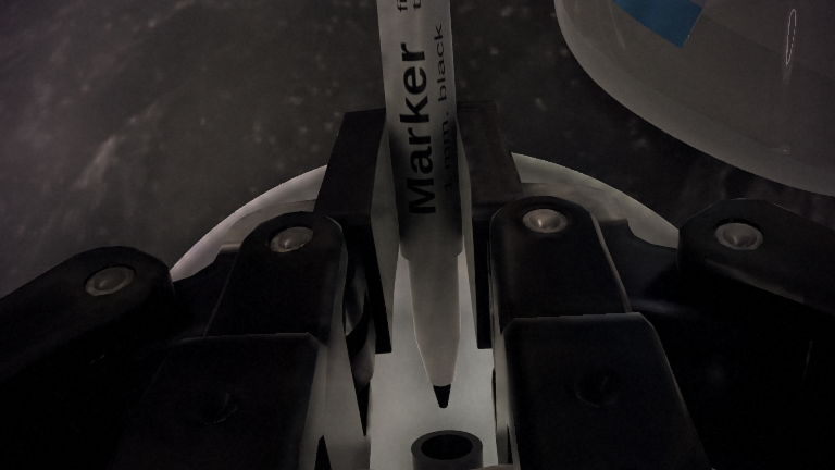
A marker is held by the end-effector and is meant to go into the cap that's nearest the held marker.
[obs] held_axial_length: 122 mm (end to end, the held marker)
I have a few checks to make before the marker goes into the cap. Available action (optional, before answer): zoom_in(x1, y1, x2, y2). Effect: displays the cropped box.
zoom_in(320, 220, 570, 470)
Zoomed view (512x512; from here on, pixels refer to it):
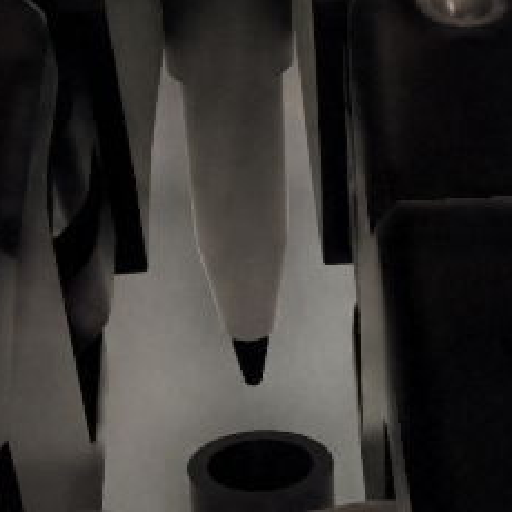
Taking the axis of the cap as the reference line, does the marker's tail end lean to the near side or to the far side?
Near side
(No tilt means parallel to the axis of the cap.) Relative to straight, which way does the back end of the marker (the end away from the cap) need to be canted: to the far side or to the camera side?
Far side
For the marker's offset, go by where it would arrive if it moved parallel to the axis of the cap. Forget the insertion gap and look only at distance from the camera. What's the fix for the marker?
Move it toward the camera.
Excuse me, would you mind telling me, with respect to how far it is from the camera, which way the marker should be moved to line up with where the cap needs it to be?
Nearer the camera
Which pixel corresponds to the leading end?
(253, 384)
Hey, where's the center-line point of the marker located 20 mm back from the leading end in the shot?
(240, 207)
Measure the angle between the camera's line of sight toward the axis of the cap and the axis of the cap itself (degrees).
62 degrees
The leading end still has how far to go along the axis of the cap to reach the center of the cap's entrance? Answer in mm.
3.0 mm
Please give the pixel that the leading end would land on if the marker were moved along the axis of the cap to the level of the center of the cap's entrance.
(255, 414)
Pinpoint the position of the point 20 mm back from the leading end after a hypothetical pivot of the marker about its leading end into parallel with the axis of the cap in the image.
(241, 180)
